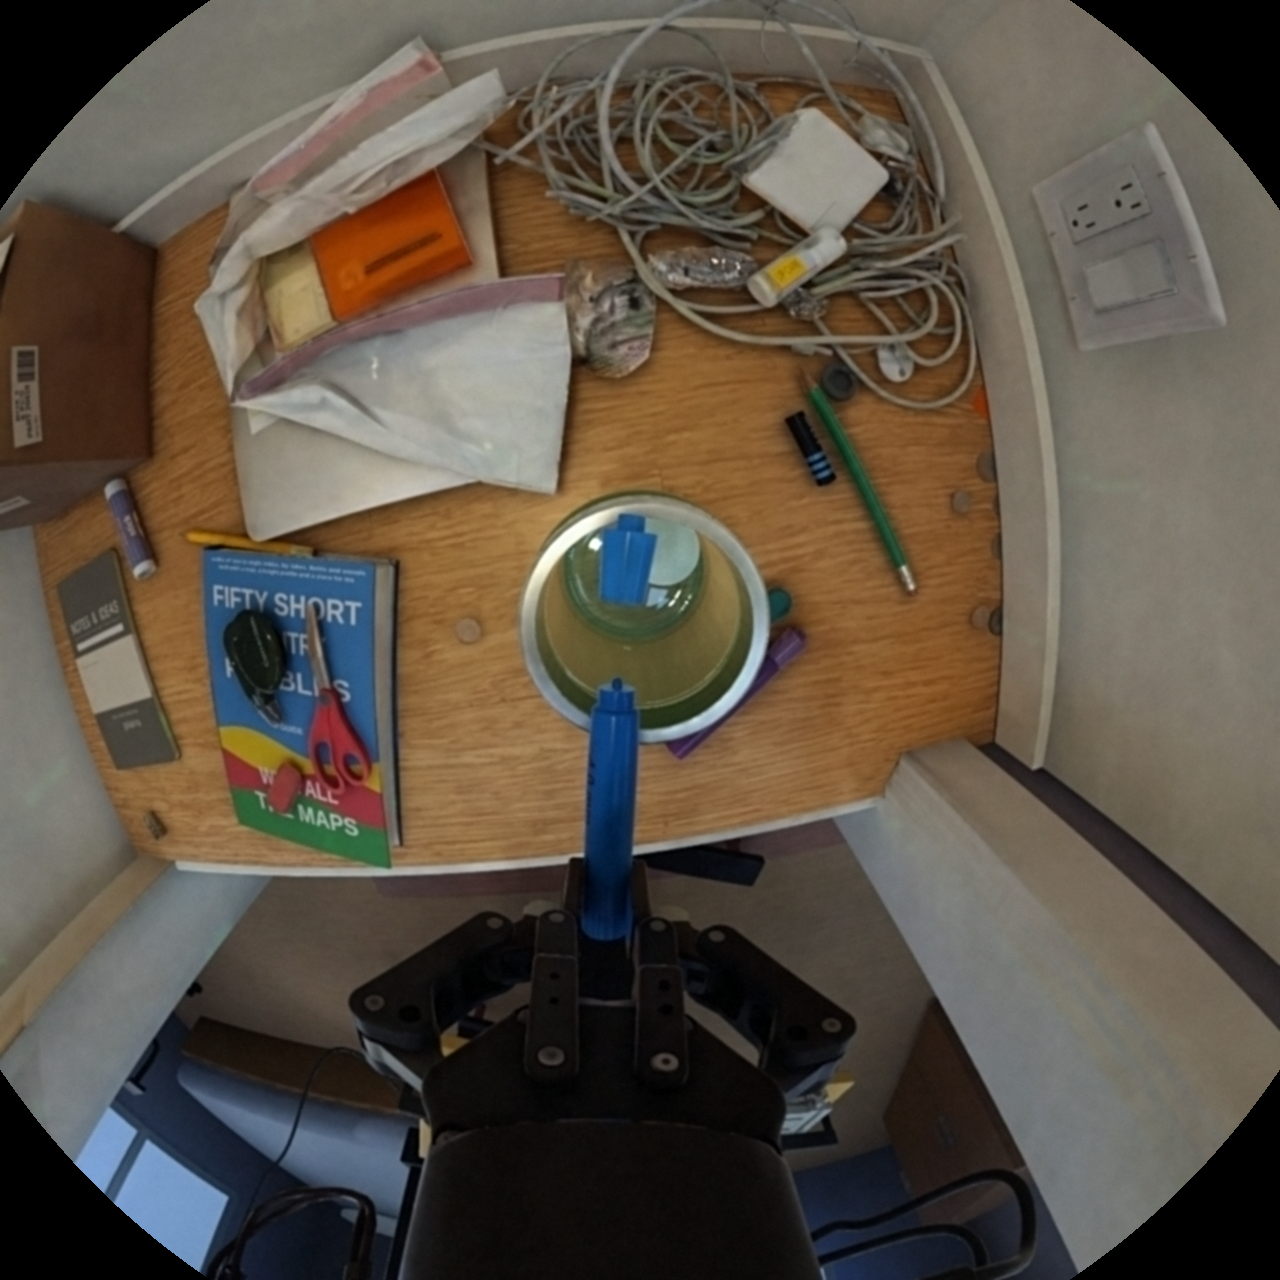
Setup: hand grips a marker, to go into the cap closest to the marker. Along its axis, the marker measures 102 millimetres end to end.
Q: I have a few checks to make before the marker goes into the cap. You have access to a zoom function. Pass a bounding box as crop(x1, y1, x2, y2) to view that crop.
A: crop(470, 530, 770, 830)
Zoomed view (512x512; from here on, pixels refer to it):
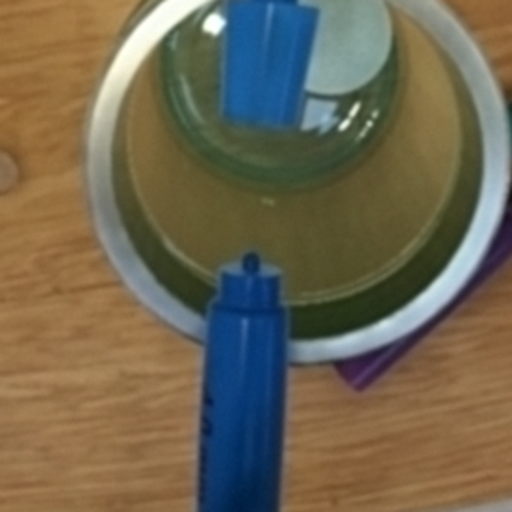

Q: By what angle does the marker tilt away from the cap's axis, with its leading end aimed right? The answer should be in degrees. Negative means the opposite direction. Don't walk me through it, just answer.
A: -3

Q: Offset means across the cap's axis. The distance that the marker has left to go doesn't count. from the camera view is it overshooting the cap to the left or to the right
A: to the right

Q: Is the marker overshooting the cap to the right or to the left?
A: right

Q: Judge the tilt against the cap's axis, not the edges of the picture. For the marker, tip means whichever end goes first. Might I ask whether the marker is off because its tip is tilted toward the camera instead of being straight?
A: No

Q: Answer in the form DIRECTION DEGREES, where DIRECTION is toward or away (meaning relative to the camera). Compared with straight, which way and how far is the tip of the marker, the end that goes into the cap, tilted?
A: away 4

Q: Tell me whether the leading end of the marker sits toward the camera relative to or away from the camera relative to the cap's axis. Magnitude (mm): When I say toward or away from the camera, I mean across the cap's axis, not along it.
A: Hard to tell from this view: somewhere between 4.0 mm toward and 7.0 mm away. A closer look or another angle would help.

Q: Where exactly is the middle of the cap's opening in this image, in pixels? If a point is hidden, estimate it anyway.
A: [259, 120]

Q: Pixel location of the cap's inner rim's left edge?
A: [224, 116]

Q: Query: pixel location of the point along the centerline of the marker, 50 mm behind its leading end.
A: [239, 483]

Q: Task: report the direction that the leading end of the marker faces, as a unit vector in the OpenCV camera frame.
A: [0.06, -0.99, -0.12]

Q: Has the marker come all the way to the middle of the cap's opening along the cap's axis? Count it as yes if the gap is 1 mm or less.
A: no

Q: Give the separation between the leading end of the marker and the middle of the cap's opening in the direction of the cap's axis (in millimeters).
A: 26.0 mm

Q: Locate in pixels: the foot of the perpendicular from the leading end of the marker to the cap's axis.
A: [243, 254]

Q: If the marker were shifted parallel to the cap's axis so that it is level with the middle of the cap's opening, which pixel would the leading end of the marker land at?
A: [267, 119]
